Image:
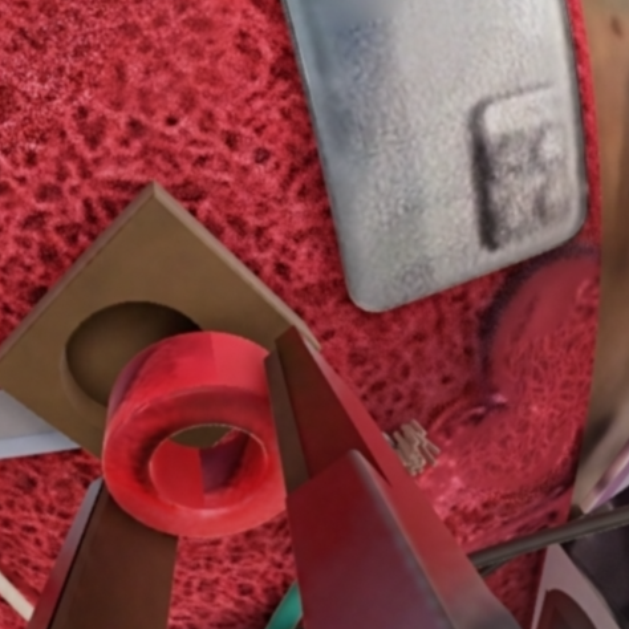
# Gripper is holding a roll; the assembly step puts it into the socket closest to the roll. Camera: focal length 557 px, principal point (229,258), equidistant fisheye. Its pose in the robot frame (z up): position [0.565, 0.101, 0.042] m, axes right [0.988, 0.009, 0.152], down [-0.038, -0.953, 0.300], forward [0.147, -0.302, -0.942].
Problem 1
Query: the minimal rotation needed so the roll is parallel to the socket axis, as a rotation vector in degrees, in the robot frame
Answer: [-4, 2, 0]
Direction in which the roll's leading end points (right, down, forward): [-0.11, -0.37, 0.92]
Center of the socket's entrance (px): (138,374)
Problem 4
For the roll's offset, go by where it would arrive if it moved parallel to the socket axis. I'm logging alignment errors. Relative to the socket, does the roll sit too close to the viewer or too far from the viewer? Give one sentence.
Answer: It sits too close to the viewer.
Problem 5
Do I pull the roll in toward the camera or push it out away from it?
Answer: Push it out away from the camera, 3 mm.
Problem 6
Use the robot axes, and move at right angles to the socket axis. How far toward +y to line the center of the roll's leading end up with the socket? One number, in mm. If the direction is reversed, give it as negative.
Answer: -4
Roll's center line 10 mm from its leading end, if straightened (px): (209,445)
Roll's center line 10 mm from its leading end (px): (206,449)
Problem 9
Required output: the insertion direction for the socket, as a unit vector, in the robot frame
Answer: [0.00, 0.00, -1.00]
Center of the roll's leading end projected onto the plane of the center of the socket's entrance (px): (191,355)
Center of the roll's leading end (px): (202,410)
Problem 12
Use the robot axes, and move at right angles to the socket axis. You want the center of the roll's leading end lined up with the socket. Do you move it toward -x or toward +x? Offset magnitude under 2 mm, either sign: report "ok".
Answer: -x
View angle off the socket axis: 29.3°
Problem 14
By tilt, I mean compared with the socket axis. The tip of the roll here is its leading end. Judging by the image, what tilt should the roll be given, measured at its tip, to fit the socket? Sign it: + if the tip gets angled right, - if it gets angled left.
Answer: -2.7°
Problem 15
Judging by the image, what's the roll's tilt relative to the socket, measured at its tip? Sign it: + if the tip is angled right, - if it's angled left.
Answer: 2.7°
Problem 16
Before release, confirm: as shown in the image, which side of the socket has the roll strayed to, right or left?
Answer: Right
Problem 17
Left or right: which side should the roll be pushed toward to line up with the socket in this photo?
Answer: left
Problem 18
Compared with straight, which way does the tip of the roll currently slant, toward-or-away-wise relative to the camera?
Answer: Toward the camera
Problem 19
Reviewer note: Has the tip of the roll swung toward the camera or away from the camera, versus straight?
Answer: The tip has swung 3.9° toward the camera.
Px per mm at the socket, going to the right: 5.0
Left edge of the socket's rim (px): (61,380)
